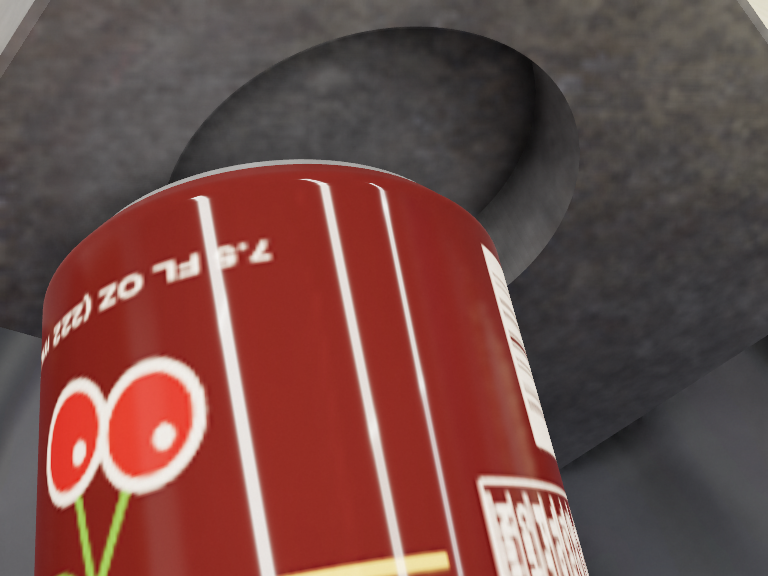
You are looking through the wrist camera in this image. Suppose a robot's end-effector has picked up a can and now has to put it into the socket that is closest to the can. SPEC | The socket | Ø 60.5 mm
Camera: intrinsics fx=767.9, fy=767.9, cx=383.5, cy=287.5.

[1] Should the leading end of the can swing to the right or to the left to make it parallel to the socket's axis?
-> left
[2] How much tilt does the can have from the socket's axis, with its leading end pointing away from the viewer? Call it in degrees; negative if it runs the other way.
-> -12
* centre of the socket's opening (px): (380, 220)
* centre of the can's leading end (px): (278, 272)
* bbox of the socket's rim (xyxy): [161, 28, 579, 351]
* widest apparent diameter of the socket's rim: 431 px
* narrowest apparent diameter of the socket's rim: 307 px
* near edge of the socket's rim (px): (341, 37)
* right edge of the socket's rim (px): (579, 162)
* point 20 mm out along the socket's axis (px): (419, 327)
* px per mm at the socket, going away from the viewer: 4.9
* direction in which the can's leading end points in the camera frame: [-0.17, -0.87, 0.46]
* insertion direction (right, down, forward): [-0.25, -0.73, 0.63]
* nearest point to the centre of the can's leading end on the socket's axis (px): (391, 250)
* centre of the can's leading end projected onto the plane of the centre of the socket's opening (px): (270, 241)
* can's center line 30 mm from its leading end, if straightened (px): (322, 468)
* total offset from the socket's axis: 15.8 mm
